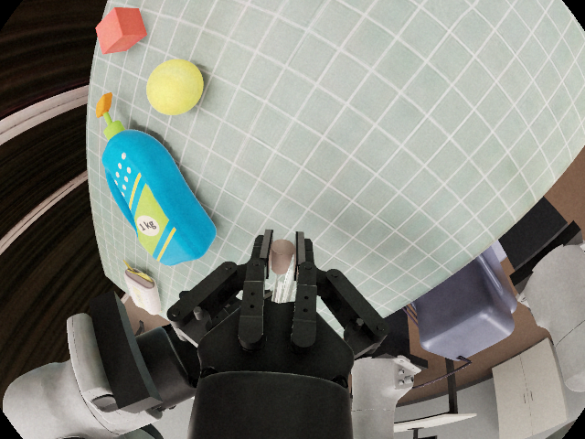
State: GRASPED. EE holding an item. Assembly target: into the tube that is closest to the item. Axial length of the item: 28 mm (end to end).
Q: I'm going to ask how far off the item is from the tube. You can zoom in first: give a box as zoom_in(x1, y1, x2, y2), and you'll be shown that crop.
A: zoom_in(230, 220, 330, 320)
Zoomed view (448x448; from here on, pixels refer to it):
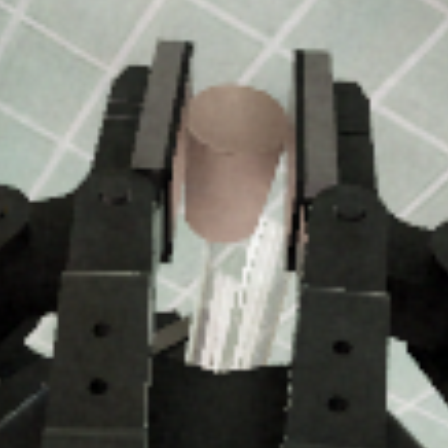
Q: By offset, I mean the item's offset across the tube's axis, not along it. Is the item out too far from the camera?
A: Yes
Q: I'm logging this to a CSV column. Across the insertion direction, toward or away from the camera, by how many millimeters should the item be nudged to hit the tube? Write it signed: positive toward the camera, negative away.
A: 2.8
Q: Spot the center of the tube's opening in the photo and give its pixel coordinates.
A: [251, 247]
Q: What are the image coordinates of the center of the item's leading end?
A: [221, 216]
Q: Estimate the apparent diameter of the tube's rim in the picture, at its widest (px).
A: 83
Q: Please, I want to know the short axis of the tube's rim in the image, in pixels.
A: 64
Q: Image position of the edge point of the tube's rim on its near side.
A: [245, 280]
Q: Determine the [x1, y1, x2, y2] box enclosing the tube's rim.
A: [210, 215, 292, 280]
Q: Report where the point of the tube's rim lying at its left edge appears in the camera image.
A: [210, 239]
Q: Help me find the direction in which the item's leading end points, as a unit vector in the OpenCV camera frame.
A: [-0.14, 0.80, 0.58]
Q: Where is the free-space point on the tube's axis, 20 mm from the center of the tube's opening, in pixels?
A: [265, 183]
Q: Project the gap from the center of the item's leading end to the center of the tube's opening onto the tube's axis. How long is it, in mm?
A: 4.5 mm
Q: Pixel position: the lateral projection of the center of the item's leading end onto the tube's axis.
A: [254, 233]
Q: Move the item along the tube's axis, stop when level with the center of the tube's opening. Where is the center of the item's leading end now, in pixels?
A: [219, 230]
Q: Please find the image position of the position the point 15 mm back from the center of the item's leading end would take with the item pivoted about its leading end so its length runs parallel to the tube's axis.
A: [230, 167]
